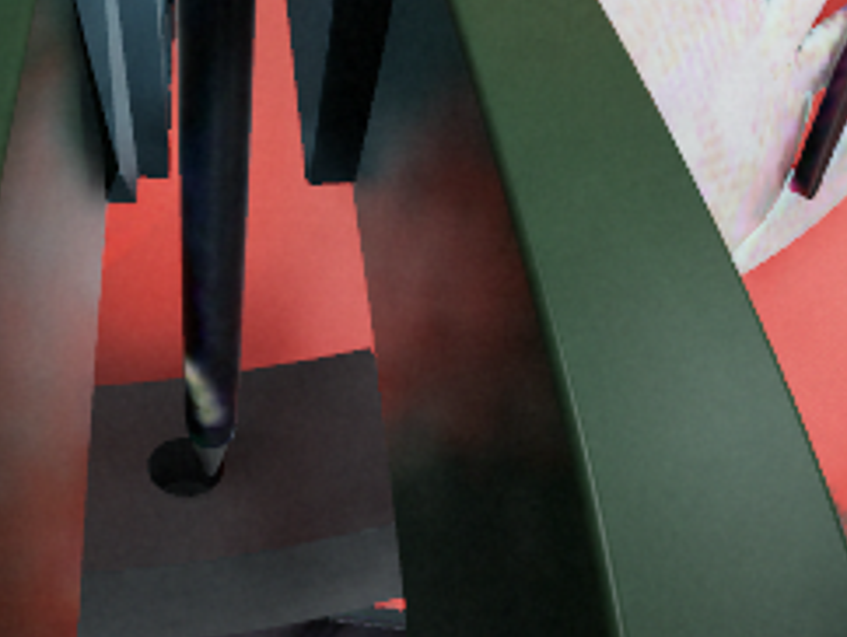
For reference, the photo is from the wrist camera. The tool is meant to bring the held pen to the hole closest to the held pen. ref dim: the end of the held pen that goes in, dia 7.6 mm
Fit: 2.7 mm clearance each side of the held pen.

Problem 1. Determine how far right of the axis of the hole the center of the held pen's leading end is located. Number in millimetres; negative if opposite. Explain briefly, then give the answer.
Leading end at (210, 472), hole at (185, 466)
Gap along the axis ≈ 2.7 mm
Pushed straight in, it lands at (210, 479)
Its miss has a component of 24.3 px right
Scale that way ≈ 5.99 px/mm
Offset = 24.3 / 5.99 = 4.1 mm
Answer: +4.1
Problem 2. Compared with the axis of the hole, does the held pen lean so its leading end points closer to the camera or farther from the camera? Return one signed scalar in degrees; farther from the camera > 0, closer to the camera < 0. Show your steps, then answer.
Leading end at (210, 472)
50 mm back along its center line: (212, 282)
If it were straight, that would be at (213, 278)
The difference has a component of 3.8 px closer to the camera
At about 5.4 px/mm, that's 3.8 / 5.4 = 0.7 mm
Its rear end leans asin(0.7 / 50) = 1° that way, so its leading end points farther from the camera
Answer: +1
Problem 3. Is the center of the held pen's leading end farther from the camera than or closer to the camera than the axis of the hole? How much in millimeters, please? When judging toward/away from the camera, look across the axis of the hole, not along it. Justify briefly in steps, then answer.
Leading end at (210, 472), hole at (185, 466)
Gap along the axis ≈ 2.7 mm
Pushed straight in, it lands at (210, 479)
Its miss has a component of 13.1 px closer to the camera
Scale that way ≈ 4.63 px/mm
Offset = 13.1 / 4.63 = 2.8 mm
Answer: Closer, 2.8 mm
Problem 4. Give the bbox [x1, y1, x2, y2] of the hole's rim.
[147, 437, 223, 496]
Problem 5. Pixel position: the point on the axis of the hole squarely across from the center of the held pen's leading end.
(185, 458)
